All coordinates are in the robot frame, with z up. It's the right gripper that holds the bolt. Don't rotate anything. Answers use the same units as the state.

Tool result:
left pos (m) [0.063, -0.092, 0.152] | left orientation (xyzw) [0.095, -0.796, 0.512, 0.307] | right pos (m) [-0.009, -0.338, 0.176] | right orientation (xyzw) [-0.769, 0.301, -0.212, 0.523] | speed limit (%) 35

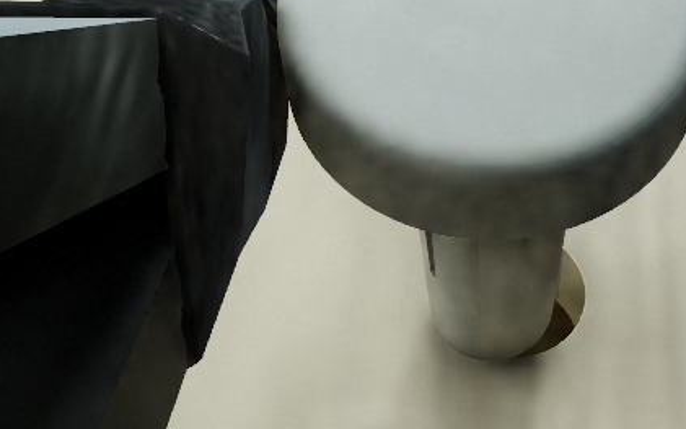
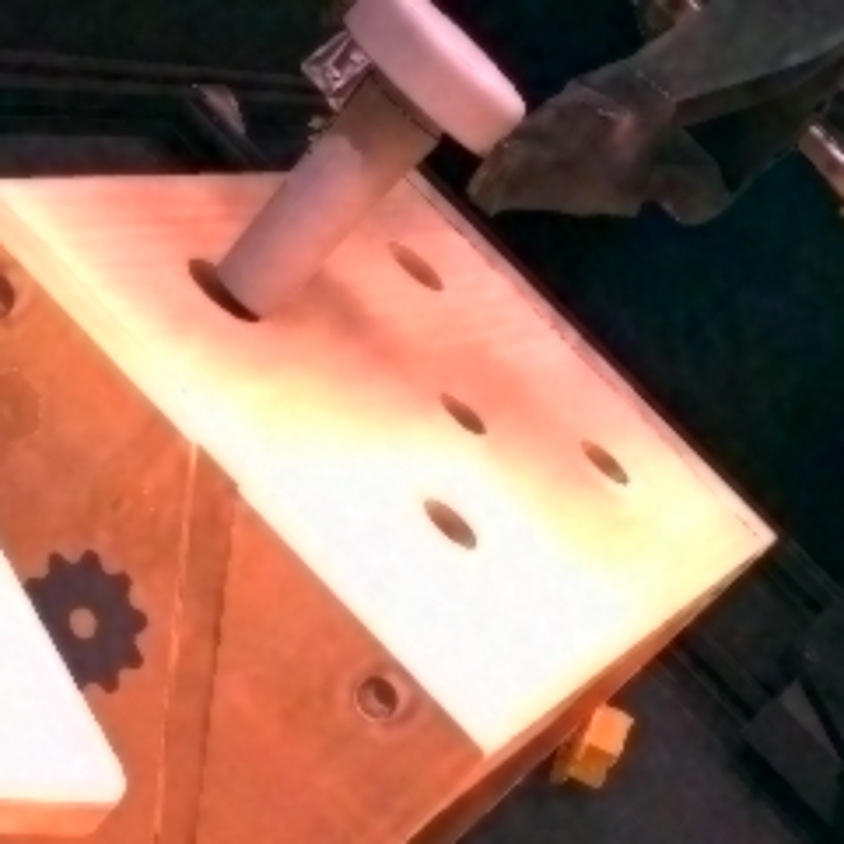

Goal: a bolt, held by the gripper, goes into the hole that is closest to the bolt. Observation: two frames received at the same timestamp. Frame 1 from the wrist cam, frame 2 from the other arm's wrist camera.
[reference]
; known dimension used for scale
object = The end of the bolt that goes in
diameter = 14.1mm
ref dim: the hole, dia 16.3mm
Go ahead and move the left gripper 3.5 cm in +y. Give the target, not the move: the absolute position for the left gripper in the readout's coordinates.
[0.063, -0.057, 0.152]
